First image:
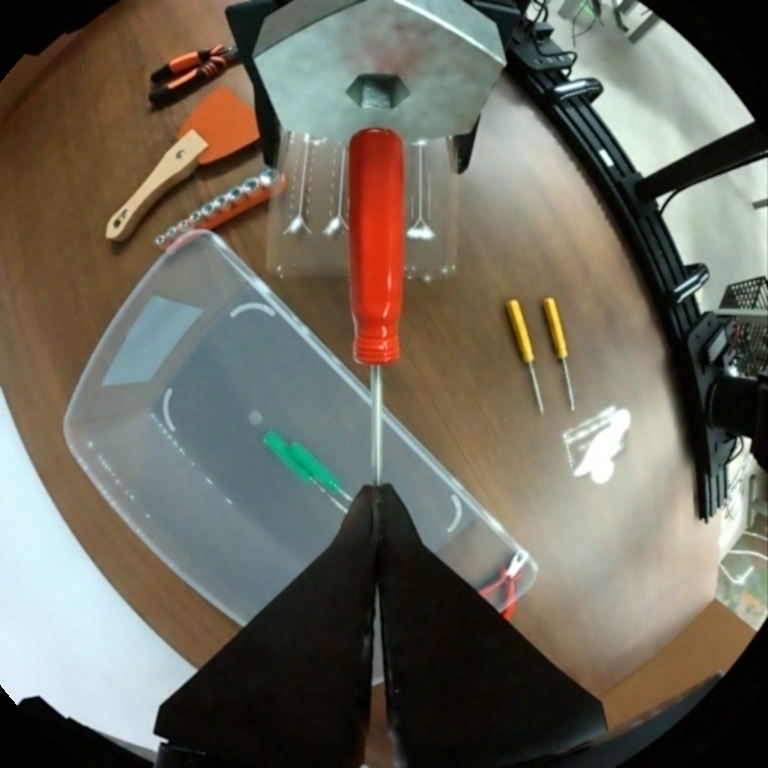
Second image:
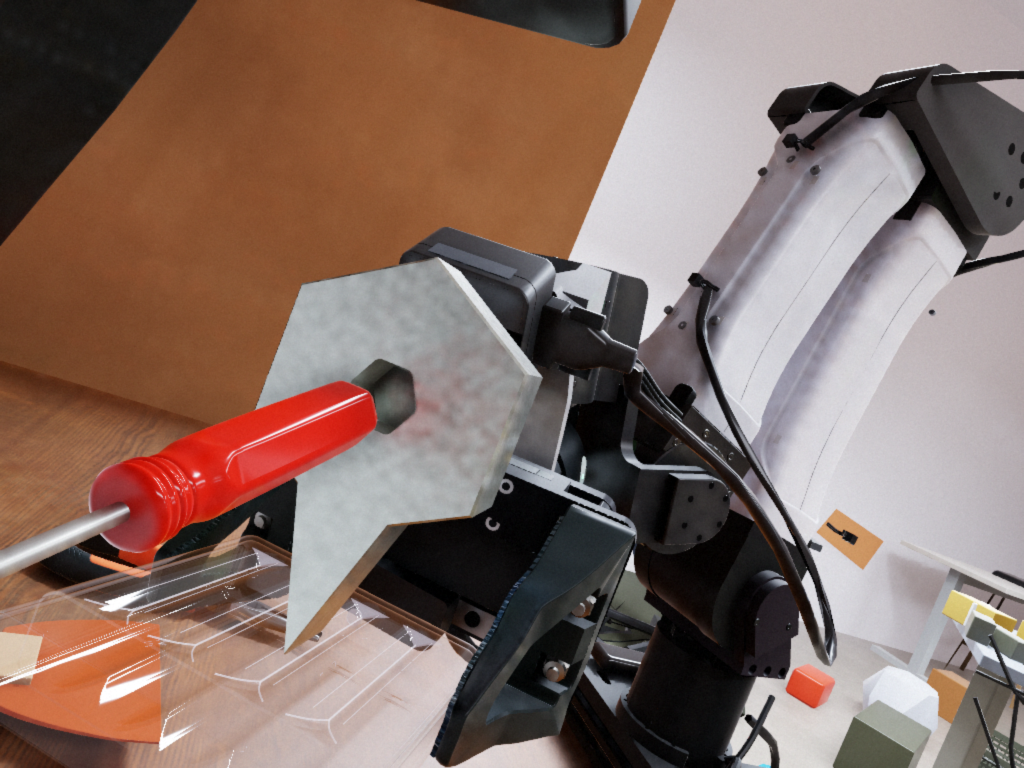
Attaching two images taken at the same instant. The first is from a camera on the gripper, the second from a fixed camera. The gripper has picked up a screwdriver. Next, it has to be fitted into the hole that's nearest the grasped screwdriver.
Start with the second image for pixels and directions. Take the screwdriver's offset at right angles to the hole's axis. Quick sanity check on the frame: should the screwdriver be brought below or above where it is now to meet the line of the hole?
Above
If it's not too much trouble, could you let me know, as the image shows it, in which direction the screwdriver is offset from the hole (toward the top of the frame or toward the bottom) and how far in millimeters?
Toward the bottom of the frame, 3 mm
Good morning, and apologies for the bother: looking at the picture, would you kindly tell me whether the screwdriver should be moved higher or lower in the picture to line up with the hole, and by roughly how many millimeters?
Higher, by 3 mm
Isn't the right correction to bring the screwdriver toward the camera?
Yes
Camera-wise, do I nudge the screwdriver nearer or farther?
nearer
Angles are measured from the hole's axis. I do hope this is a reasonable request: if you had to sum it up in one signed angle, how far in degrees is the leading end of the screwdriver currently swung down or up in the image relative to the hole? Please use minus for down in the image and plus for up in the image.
+12°
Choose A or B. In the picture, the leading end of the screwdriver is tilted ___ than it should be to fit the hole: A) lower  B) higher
B
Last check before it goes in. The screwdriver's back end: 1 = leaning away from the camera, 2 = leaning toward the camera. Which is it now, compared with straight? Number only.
1
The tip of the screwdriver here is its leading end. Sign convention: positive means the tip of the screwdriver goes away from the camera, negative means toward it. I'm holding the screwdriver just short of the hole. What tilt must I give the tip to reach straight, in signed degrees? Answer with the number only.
4
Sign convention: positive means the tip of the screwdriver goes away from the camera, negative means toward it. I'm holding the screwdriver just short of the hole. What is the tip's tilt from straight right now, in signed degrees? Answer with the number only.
-4
